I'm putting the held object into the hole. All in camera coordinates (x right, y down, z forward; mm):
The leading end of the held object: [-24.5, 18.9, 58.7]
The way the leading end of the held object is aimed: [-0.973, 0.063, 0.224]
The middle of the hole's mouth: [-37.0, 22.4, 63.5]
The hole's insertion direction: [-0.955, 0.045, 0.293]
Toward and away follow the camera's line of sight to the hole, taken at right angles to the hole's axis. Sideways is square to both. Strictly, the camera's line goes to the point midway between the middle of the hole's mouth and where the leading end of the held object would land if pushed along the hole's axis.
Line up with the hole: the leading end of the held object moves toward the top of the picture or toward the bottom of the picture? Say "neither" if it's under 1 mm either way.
down
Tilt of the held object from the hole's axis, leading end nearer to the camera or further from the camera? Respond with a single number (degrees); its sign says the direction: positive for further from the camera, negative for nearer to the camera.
-3
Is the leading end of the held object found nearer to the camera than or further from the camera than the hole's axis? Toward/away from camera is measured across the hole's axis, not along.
nearer
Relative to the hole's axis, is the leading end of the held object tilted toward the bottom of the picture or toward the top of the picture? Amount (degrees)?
down, 2°
